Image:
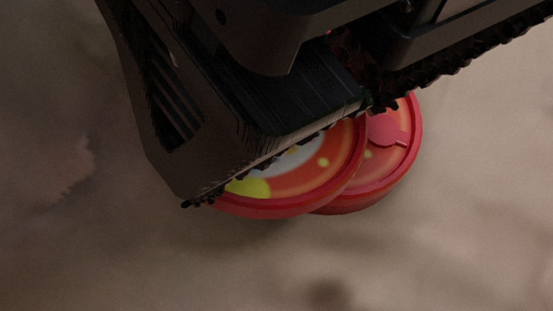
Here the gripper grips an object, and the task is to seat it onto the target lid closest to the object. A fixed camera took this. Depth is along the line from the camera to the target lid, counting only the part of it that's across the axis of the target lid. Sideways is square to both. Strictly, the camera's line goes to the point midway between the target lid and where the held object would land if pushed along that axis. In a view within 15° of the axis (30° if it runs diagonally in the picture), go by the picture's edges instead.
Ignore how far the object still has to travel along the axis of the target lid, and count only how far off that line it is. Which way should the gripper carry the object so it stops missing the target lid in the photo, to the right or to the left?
It should carry it to the right.

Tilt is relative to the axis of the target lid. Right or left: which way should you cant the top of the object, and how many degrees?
Right, 4 degrees

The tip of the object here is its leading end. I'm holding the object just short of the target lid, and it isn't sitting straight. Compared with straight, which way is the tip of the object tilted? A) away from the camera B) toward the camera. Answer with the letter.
B

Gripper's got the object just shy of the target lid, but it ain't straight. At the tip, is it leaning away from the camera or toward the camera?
Toward

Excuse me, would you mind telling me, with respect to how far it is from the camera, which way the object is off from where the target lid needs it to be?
Too near the camera

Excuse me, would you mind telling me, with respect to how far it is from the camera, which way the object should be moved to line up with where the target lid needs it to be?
Farther from the camera

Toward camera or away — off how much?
23 mm toward the camera.
